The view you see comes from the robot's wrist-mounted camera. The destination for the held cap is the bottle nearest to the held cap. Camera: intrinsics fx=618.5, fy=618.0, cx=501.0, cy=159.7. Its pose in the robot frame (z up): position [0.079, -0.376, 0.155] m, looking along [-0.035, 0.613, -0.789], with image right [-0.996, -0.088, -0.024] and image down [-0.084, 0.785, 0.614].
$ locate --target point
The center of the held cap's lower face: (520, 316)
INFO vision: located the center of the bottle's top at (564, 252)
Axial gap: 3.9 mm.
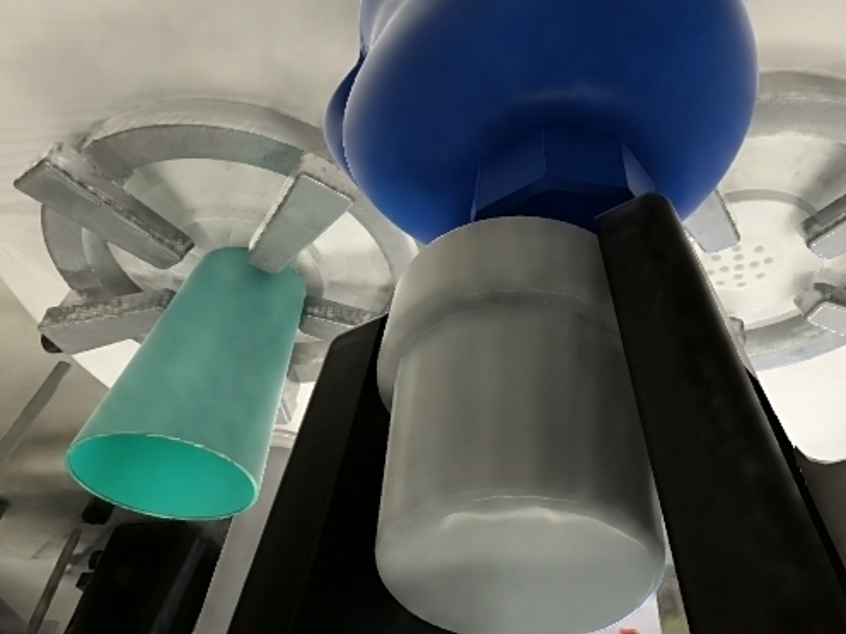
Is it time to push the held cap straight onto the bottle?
No. Swing the held cap's rear end 7 deg farther from the camera, pivoting on its leading end. Move the held cap 4.5 mm right and 4.8 mm closer to the camera. Then slide it straight on.
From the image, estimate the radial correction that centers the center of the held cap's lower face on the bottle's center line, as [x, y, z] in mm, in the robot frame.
[-3.7, -5.4, 0.0]
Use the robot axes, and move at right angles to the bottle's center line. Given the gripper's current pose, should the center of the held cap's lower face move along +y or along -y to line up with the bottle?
-y
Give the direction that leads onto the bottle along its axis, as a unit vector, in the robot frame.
[0.00, 0.00, -1.00]
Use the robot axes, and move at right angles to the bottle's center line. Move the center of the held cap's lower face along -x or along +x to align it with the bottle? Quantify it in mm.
-x, 3.7 mm
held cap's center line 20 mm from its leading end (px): (518, 524)
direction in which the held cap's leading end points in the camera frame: [0.04, -0.51, 0.86]
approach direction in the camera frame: [0.02, -0.61, 0.79]
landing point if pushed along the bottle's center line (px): (520, 286)
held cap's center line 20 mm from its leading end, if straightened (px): (520, 541)
